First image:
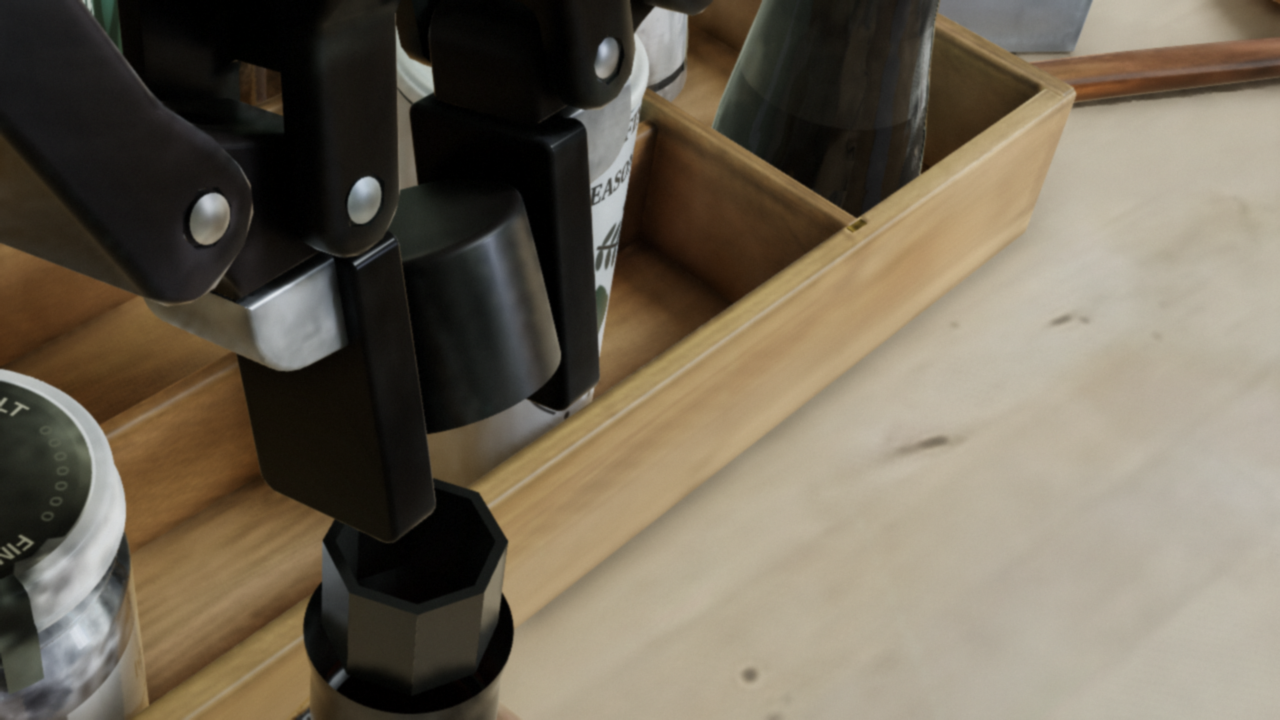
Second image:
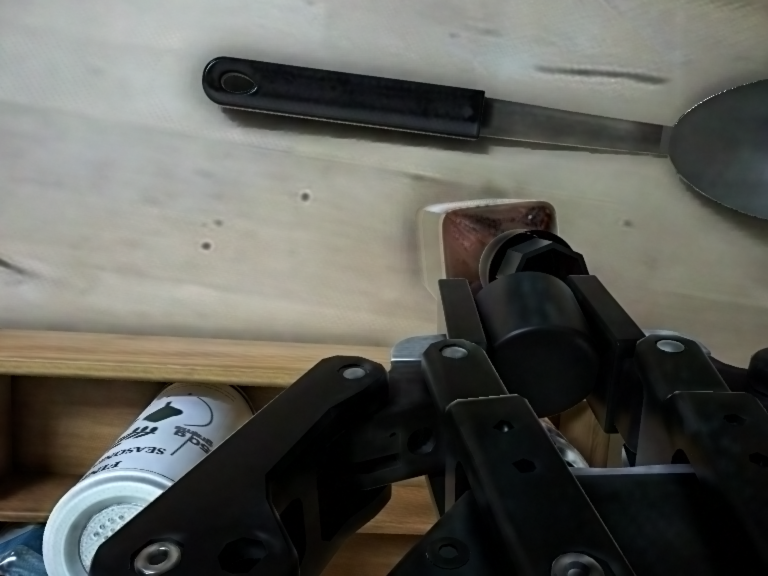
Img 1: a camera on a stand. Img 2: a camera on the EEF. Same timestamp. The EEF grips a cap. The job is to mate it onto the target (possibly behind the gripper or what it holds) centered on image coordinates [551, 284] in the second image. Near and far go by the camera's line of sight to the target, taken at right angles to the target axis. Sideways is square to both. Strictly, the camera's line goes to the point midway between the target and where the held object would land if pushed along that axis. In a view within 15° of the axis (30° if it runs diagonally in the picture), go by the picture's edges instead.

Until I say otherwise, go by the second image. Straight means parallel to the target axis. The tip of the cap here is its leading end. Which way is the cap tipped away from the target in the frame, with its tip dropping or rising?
rising

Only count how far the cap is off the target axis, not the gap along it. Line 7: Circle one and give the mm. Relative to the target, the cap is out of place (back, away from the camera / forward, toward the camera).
Forward, toward the camera, 7.2 mm

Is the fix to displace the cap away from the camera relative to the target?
Yes

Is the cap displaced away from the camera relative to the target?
No

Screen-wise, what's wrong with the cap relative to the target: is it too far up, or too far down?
It's too far down on the screen.
